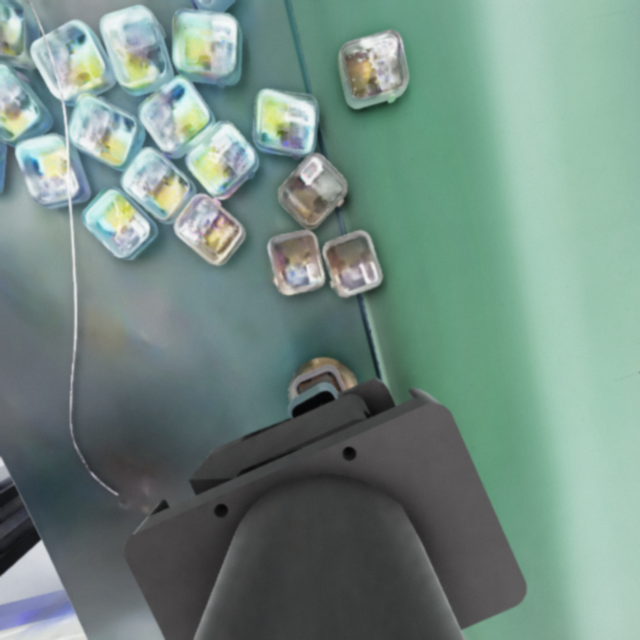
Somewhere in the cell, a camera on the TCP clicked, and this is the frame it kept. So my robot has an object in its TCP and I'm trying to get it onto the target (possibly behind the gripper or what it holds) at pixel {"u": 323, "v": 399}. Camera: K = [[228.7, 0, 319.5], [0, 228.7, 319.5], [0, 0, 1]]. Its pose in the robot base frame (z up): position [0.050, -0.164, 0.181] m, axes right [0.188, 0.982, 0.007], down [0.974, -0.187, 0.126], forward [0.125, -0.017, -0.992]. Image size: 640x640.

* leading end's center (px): (321, 413)
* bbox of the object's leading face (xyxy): [284, 377, 358, 448]
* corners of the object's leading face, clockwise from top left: (284, 402), (328, 377), (358, 425), (315, 448)
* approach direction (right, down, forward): [-0.01, -0.13, 0.99]
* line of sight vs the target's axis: 26°

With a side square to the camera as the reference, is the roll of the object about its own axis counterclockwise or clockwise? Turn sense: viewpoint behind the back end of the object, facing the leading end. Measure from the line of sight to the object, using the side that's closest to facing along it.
counterclockwise

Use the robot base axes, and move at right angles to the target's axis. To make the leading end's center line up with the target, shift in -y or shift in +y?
+y

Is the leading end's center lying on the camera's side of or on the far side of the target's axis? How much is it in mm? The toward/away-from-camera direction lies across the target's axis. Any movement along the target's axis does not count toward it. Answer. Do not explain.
far side, 6.7 mm

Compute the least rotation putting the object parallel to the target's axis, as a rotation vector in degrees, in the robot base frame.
[1, -2, 0]

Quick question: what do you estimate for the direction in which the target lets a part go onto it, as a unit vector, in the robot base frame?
[0.00, 0.00, -1.00]

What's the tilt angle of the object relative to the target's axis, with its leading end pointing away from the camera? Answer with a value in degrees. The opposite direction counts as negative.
-1

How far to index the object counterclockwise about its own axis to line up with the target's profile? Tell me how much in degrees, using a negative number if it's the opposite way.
-6

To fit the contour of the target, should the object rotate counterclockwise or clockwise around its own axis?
clockwise
